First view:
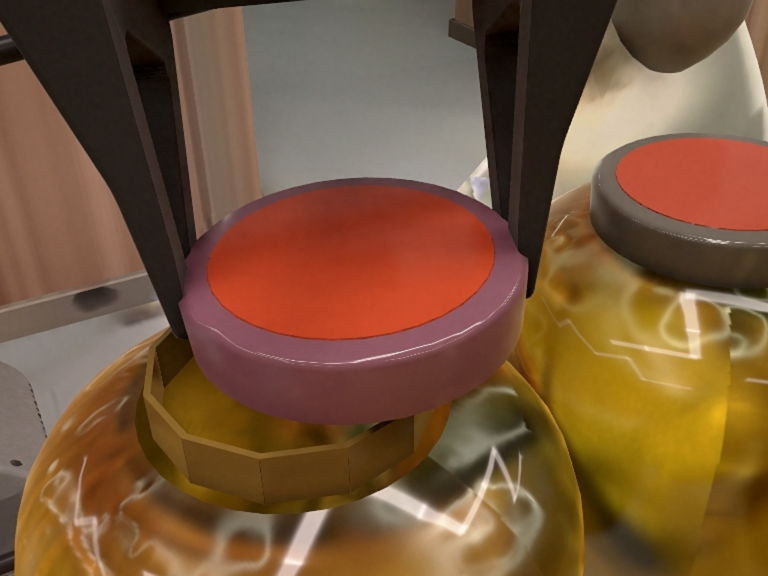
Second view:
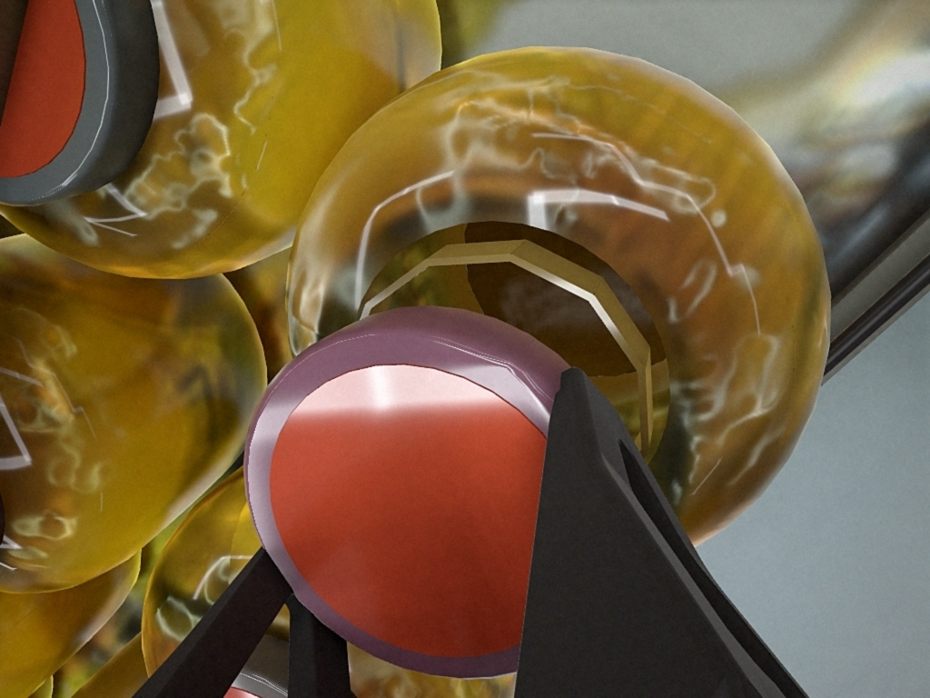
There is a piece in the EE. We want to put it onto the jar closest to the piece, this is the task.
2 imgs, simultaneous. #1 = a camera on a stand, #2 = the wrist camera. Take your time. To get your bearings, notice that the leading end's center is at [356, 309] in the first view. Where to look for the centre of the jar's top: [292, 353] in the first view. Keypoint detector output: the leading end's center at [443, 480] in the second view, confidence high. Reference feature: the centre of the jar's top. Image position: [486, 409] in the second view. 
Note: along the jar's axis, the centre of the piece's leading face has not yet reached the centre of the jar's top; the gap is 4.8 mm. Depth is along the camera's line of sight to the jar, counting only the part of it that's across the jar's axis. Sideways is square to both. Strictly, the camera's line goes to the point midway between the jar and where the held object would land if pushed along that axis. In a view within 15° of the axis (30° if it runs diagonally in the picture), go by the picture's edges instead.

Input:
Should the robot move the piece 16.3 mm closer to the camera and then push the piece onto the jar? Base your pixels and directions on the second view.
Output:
No. Swing the piece's tail end 3° farther from the camera, pivoting on its leading end. Then make that move, and slide it straight on.
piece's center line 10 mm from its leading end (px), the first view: [352, 271]
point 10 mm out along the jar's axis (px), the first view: [289, 314]
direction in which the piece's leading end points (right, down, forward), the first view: [0.06, 0.82, 0.56]
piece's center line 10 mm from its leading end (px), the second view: [426, 506]
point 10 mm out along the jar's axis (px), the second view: [471, 432]
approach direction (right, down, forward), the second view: [0.31, -0.35, 0.88]
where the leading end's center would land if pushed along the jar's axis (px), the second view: [450, 468]
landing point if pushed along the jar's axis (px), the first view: [357, 327]
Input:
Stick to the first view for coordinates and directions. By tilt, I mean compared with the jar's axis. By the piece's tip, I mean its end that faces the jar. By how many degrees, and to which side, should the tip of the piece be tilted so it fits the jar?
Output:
3° to the left
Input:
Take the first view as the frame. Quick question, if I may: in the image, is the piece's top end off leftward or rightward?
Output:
It is off 3° leftward.
